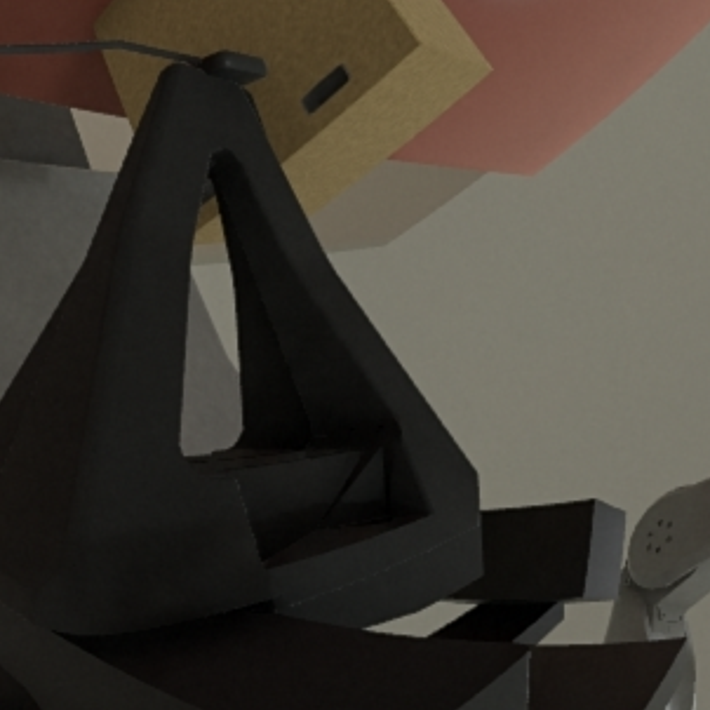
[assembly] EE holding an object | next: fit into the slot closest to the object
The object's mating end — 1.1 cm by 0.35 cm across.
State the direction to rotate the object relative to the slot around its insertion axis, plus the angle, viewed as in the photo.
counterclockwise, 22°

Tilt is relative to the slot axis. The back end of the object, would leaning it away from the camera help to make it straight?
No
